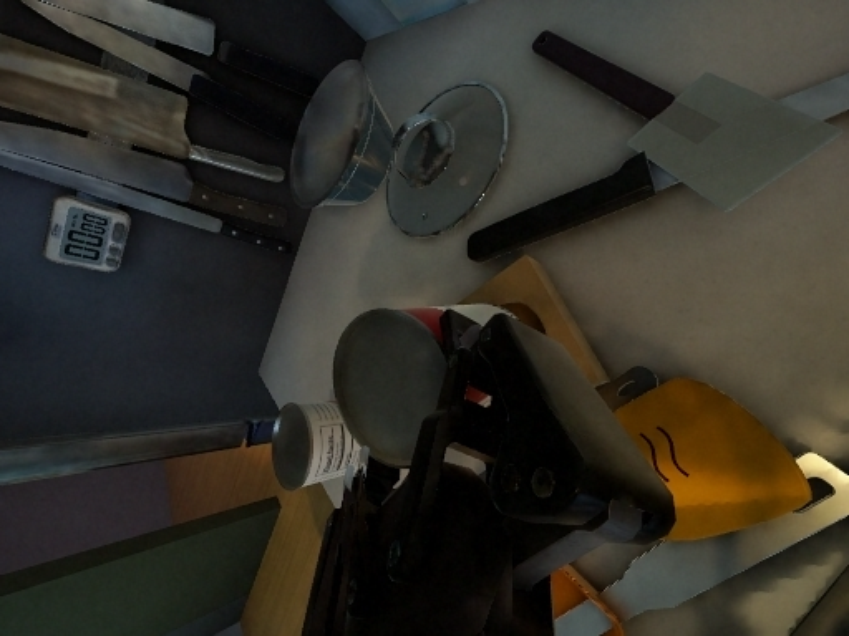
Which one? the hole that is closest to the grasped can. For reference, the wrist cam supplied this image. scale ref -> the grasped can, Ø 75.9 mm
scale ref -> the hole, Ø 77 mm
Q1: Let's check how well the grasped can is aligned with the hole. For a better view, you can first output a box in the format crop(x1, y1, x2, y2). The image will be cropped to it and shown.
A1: crop(280, 200, 580, 500)
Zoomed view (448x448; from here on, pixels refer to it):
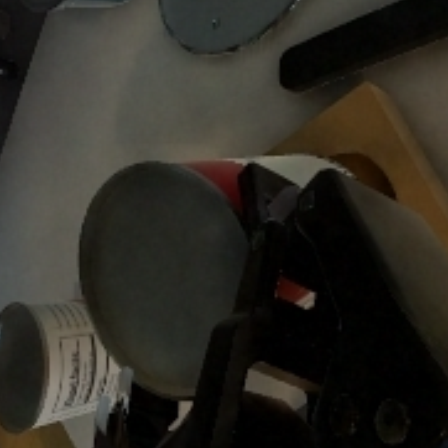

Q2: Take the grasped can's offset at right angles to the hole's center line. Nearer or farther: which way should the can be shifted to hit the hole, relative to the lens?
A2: Nearer

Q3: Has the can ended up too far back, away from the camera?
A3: Yes

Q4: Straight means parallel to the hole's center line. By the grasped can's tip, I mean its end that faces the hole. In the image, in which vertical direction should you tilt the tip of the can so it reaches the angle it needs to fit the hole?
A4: Down

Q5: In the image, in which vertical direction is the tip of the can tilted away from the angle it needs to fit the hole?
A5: Up

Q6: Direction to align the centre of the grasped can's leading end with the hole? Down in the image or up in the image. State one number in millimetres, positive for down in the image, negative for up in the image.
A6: -6

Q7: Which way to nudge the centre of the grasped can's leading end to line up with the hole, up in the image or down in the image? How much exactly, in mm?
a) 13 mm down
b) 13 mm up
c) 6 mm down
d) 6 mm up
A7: d

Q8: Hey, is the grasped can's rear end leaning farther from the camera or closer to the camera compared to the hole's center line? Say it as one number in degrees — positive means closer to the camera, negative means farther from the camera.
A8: 8

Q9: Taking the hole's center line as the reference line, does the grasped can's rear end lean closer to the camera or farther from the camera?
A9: Closer
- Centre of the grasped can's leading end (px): (302, 226)
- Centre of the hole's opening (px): (326, 217)
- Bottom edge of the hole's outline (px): (319, 291)
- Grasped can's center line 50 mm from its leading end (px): (253, 244)
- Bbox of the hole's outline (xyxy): [266, 146, 399, 292]
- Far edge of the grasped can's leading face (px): (239, 221)
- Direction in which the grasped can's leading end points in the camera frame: [0.57, -0.07, 0.82]

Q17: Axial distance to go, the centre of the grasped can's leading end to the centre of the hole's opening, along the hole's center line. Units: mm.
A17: Can't tell exactly at this size: roughly 2 to 29 mm. A closer look would settle it.
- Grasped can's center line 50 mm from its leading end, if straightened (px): (241, 221)
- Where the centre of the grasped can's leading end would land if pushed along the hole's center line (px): (316, 227)
